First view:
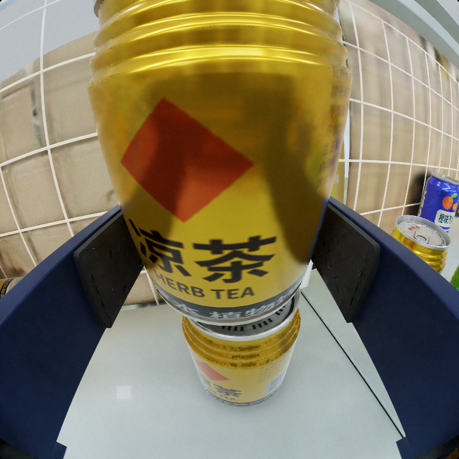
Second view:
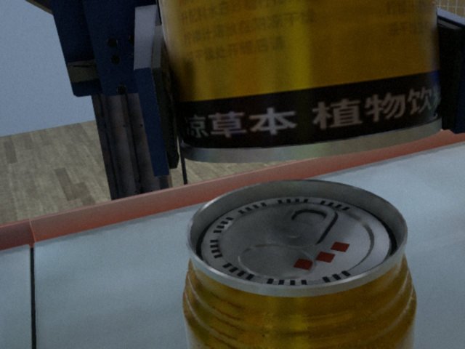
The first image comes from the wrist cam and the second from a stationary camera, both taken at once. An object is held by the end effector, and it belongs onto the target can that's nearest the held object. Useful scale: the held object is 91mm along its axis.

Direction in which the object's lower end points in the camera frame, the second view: [0.12, 0.98, 0.17]
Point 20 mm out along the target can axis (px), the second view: (290, 153)
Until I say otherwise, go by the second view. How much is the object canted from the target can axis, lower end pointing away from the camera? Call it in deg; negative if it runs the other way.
-12
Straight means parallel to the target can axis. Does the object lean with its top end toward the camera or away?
away
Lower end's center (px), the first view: (227, 253)
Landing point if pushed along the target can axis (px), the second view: (309, 215)
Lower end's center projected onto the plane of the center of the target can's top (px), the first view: (230, 292)
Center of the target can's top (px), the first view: (240, 287)
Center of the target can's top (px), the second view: (293, 222)
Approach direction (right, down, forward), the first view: [0.05, 0.88, 0.47]
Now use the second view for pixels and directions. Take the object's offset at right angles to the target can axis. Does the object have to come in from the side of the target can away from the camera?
Yes
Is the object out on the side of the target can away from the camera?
Yes
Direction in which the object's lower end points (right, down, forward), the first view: [0.03, 0.75, 0.66]
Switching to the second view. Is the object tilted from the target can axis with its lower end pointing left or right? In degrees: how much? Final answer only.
Right, 4°
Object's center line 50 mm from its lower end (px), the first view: (221, 133)
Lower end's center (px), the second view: (306, 138)
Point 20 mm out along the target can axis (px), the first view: (239, 254)
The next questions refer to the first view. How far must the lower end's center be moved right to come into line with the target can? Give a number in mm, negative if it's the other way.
5.1
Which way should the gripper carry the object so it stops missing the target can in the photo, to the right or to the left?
It should carry it to the right.
